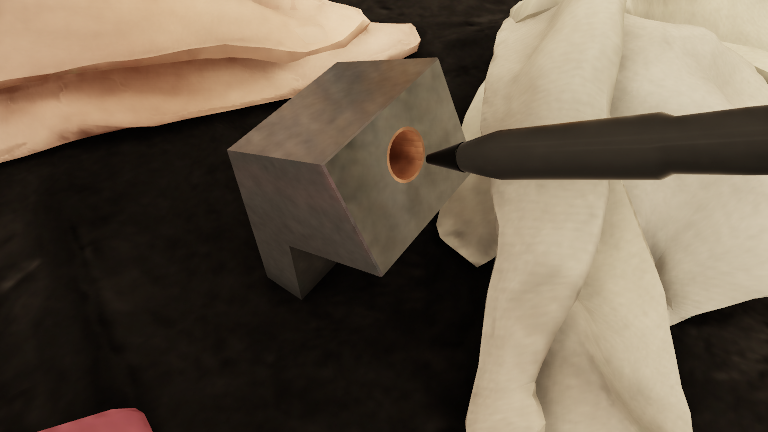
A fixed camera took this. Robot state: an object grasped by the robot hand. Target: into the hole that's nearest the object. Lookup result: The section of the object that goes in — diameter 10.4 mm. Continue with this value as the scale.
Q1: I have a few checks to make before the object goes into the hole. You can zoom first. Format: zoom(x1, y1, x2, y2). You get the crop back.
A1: zoom(350, 0, 620, 270)
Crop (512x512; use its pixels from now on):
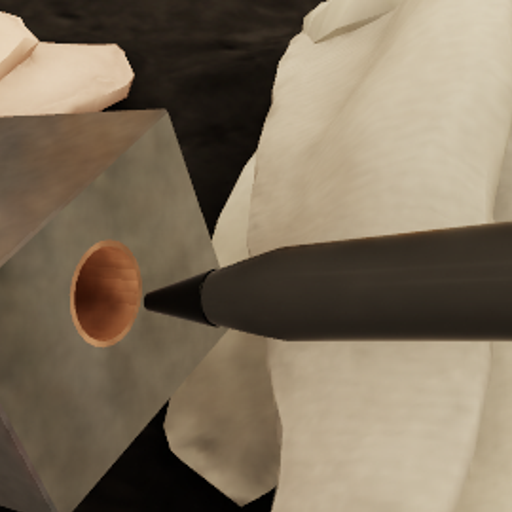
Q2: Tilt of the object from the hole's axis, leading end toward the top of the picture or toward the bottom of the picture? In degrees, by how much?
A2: 8 degrees down
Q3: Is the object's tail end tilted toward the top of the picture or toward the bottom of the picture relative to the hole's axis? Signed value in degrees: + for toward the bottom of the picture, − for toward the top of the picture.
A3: -8
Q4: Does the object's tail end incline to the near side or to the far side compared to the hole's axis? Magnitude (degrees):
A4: 1 degree to the near side
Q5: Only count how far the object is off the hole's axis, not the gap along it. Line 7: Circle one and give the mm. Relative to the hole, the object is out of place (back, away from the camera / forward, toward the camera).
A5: Forward, toward the camera, 1.8 mm
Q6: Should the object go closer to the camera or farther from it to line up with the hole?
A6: Farther
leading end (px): (149, 301)
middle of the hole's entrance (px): (107, 293)
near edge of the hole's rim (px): (74, 290)
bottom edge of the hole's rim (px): (101, 341)
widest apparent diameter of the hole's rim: 96 px
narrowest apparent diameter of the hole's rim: 63 px
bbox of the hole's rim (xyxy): [74, 245, 138, 341]
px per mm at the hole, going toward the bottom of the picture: 8.0
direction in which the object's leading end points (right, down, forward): [-0.71, -0.03, 0.70]
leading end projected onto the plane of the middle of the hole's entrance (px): (97, 295)
